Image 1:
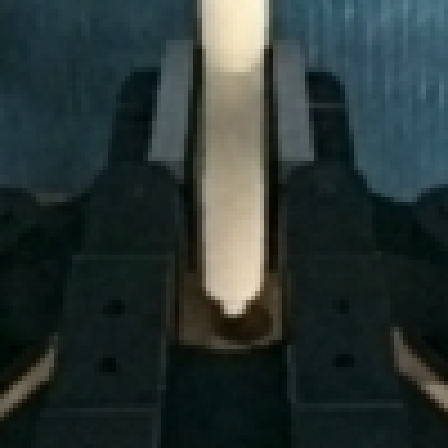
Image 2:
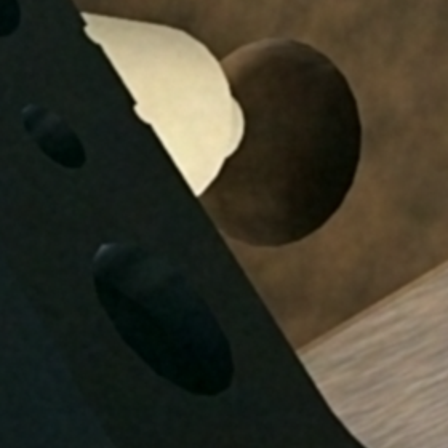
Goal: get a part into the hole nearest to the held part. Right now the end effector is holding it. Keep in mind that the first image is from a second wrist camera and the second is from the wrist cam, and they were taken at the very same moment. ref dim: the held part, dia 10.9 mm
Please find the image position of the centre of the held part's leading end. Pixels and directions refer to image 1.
x=233, y=308

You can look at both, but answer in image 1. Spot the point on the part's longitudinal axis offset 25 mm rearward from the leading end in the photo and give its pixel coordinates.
x=233, y=210

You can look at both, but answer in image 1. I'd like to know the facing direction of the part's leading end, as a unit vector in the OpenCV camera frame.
[-0.07, 0.84, 0.54]

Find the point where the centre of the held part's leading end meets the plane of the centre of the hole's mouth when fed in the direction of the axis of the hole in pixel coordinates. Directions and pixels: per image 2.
x=230, y=128

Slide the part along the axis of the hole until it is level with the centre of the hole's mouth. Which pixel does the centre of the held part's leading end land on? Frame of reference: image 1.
x=233, y=314

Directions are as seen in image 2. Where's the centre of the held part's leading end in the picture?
x=218, y=126

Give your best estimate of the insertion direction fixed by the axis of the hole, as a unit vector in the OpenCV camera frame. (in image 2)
[0.62, 0.16, 0.77]

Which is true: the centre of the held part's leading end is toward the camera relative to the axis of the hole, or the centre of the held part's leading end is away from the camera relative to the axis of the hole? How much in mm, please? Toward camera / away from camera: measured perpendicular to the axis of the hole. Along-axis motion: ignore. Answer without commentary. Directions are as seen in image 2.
Away, 3.0 mm

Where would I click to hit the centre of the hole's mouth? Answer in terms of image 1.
x=242, y=322

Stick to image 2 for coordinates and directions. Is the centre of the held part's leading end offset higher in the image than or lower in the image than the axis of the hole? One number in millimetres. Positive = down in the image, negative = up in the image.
-0.4

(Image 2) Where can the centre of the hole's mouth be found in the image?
x=270, y=141

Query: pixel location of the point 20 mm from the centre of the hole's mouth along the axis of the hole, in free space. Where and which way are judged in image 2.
x=71, y=103

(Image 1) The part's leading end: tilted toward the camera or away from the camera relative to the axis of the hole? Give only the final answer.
Away

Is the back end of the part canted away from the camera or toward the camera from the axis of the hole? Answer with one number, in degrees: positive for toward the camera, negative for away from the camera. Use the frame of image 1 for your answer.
2.3
